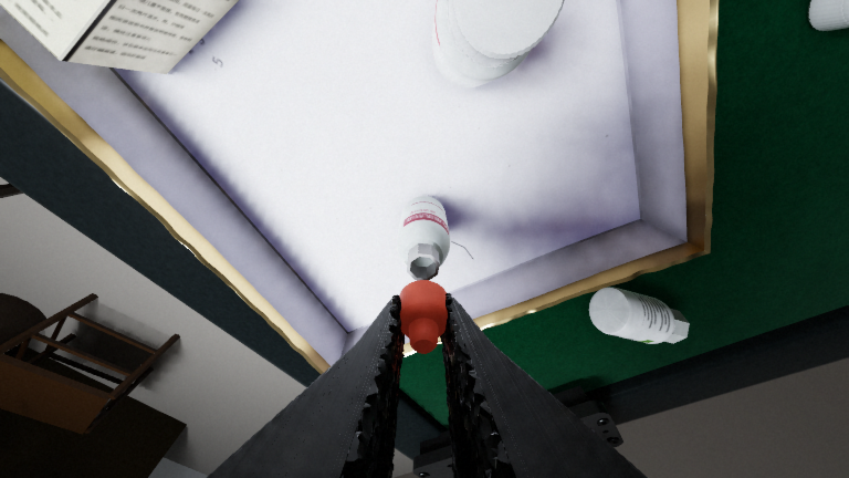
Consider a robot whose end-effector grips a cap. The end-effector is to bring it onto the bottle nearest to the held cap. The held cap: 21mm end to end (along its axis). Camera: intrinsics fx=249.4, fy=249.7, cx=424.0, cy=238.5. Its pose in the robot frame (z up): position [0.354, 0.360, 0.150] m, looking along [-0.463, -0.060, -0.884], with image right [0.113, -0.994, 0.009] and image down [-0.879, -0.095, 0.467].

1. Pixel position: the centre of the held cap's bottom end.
(423, 299)
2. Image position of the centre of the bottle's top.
(423, 268)
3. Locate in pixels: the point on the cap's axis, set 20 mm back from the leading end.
(423, 343)
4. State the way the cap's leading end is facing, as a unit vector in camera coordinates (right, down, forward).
[-0.01, -0.48, 0.87]
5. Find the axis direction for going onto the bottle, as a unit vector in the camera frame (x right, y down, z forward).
[-0.01, -0.47, 0.88]
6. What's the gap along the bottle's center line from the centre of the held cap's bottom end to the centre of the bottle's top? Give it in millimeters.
13 mm
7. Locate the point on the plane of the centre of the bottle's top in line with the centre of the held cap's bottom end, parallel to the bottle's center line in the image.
(423, 278)
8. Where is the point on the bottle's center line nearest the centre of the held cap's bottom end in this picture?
(423, 288)
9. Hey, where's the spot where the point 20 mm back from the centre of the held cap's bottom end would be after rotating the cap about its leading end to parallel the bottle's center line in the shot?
(423, 342)
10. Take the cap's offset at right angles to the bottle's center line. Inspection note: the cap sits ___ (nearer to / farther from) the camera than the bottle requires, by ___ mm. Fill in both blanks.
Farther from, 5 mm
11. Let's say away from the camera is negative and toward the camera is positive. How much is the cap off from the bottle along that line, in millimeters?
-5 mm
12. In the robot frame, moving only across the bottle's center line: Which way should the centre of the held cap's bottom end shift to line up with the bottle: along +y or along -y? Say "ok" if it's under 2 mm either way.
ok
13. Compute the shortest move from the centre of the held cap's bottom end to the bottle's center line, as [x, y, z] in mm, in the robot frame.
[5.1, 0.6, 0.0]
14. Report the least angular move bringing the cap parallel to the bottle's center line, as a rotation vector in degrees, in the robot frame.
[0, 1, 0]
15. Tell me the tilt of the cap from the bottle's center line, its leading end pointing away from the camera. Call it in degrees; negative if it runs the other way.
-1
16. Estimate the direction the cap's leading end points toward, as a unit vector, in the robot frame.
[0.02, 0.00, -1.00]
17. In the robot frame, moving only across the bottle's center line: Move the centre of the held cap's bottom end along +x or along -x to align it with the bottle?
+x
